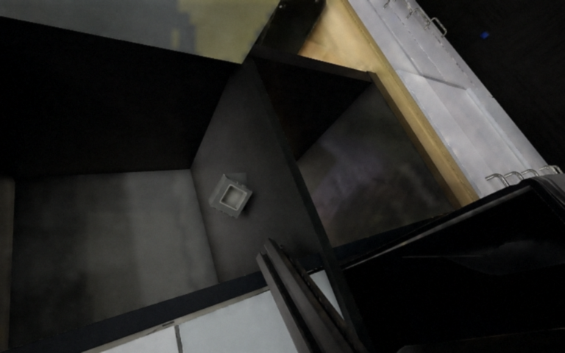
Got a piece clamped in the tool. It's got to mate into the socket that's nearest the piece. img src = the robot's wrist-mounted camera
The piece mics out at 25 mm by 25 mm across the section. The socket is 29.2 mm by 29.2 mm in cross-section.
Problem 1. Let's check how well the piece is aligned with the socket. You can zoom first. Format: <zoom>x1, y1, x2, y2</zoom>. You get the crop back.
<zoom>160, 170, 340, 350</zoom>
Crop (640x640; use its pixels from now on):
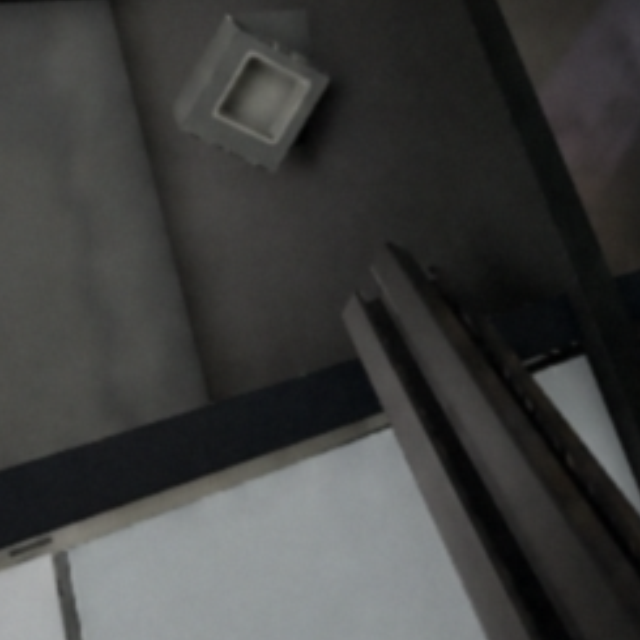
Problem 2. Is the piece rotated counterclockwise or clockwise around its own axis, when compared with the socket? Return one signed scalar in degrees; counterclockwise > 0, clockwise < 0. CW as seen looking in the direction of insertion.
-1
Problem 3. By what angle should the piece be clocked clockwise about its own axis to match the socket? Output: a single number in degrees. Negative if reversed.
-1
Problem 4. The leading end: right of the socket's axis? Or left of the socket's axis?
right
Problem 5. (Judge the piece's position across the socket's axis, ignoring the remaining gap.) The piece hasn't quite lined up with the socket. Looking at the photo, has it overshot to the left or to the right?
It has overshot to the right.
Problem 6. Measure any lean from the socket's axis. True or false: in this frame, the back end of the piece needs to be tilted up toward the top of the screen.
False
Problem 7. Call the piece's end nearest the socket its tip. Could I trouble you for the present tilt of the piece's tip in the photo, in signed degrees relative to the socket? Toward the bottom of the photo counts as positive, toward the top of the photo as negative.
+4°
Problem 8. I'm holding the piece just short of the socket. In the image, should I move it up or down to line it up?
up
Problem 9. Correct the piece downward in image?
No
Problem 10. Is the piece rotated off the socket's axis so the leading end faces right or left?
right
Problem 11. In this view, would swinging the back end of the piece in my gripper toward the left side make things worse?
Yes
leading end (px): [399, 296]
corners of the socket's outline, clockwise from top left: [251, 54], [307, 84], [274, 141], [216, 113]
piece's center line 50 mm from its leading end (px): [453, 385]
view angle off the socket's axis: 20 deg
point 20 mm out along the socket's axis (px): [273, 111]
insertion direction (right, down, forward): [-0.38, -0.20, 0.90]
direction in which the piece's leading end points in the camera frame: [-0.29, -0.14, 0.95]
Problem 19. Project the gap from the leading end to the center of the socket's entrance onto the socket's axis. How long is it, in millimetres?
Can't tell exactly at this size: probably 128 to 171 mm. A closer look would help.
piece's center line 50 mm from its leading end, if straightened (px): [471, 394]
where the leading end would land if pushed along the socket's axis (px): [271, 124]
